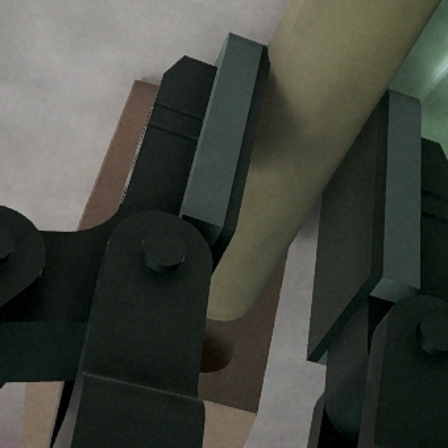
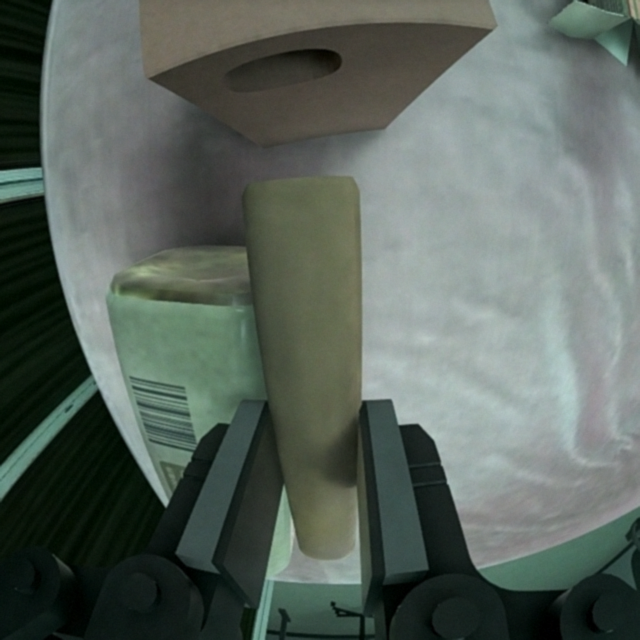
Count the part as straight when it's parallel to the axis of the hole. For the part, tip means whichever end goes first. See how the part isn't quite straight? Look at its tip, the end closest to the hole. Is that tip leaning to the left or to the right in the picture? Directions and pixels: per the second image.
Right
